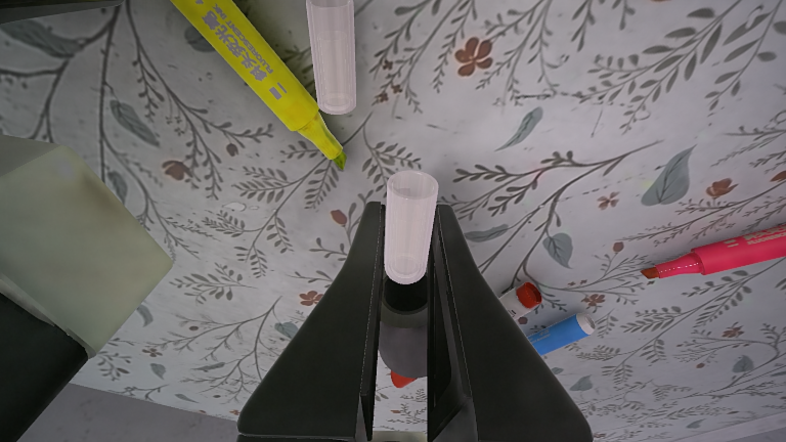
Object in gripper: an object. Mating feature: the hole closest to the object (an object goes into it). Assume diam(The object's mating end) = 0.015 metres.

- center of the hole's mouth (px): [407, 289]
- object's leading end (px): [405, 268]
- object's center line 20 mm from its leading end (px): [408, 226]
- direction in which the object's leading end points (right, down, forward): [-0.04, 0.76, 0.65]
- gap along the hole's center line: 12.5 mm
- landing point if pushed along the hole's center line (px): [407, 289]

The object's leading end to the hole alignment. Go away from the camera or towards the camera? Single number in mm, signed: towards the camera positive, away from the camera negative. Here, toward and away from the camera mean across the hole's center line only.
0.2

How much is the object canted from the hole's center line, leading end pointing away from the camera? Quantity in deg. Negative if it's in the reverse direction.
-4

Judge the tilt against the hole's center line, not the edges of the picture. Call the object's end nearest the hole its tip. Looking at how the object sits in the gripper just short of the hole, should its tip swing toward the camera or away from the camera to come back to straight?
Its tip should swing 4° away from the camera.

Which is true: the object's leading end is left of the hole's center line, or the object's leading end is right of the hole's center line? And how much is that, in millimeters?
0.2 mm right
